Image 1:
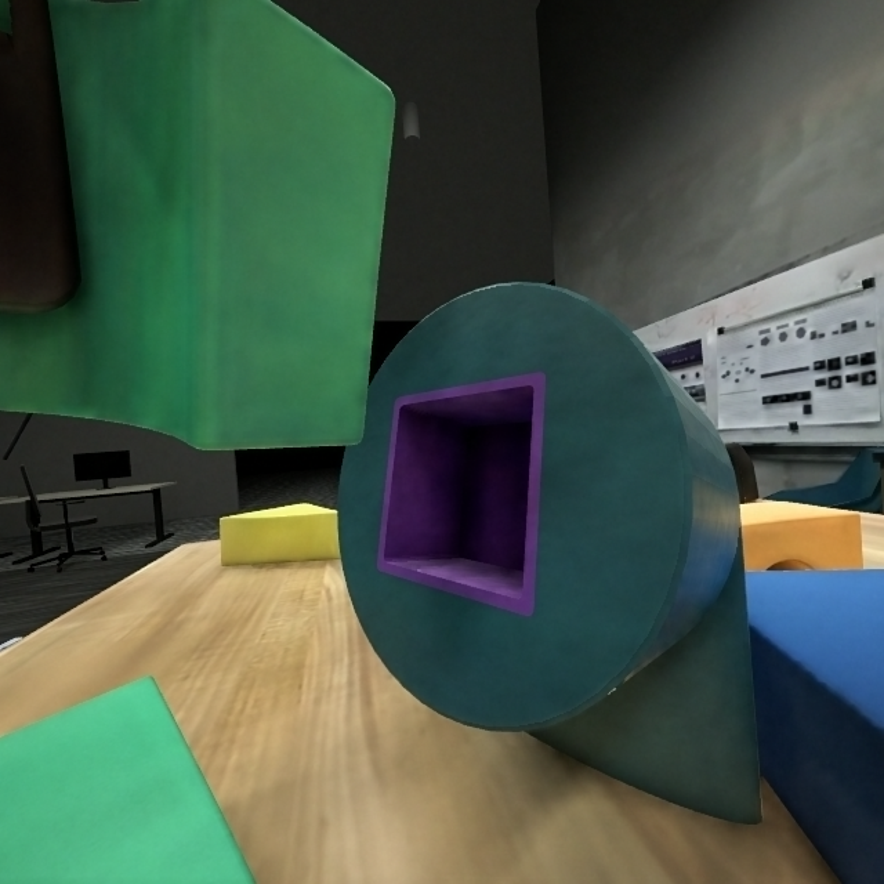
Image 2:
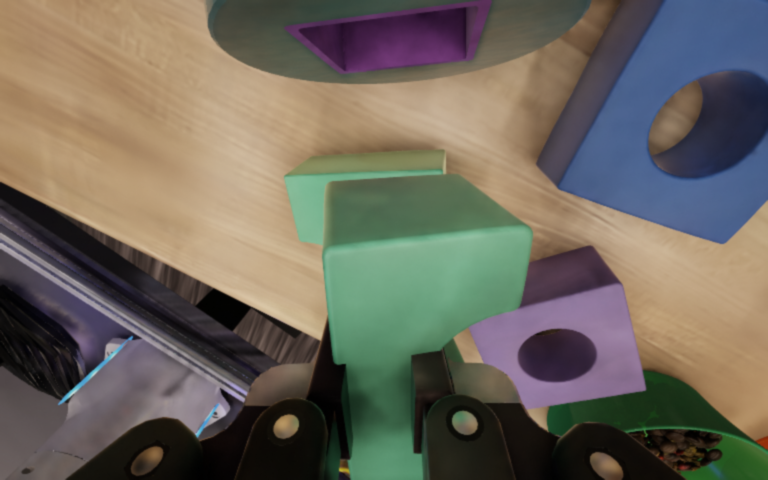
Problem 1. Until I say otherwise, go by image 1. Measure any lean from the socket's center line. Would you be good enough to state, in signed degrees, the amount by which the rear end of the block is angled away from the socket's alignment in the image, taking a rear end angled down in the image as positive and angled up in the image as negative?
+12°
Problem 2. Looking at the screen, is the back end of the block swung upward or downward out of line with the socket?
downward
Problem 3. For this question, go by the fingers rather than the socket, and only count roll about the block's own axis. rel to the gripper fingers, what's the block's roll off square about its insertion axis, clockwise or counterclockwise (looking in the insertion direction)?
clockwise
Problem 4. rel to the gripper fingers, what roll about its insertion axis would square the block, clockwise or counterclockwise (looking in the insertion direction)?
counterclockwise
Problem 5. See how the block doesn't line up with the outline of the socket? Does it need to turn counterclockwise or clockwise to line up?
counterclockwise
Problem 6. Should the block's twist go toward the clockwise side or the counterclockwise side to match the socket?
counterclockwise
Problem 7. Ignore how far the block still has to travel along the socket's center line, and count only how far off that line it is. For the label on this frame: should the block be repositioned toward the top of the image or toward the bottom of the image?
Bottom
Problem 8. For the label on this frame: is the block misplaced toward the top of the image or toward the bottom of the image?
Top
